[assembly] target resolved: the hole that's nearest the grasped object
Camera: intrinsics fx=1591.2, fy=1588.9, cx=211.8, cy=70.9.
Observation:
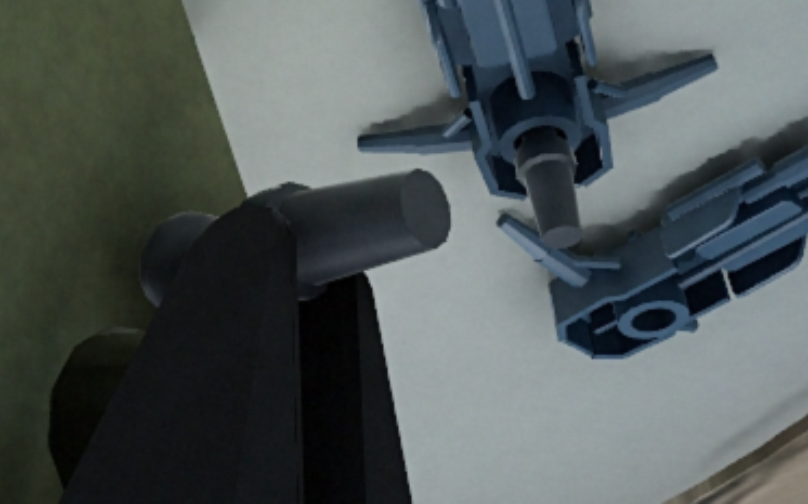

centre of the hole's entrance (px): [123, 425]
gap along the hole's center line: 3 mm
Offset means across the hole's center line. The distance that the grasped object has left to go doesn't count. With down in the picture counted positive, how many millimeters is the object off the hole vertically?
-10 mm
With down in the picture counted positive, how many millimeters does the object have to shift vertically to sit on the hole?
10 mm
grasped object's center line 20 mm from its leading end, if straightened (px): [390, 247]
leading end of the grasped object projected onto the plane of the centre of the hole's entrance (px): [125, 279]
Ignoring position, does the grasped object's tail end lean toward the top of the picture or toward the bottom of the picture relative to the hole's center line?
up
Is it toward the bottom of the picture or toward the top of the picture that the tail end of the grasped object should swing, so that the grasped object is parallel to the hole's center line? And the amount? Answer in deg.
down, 5°
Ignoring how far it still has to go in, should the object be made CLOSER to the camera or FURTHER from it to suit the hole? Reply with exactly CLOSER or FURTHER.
CLOSER
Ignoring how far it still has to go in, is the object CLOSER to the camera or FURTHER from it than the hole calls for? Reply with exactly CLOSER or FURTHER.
FURTHER
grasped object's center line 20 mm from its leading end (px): [386, 219]
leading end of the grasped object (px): [155, 276]
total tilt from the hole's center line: 5°
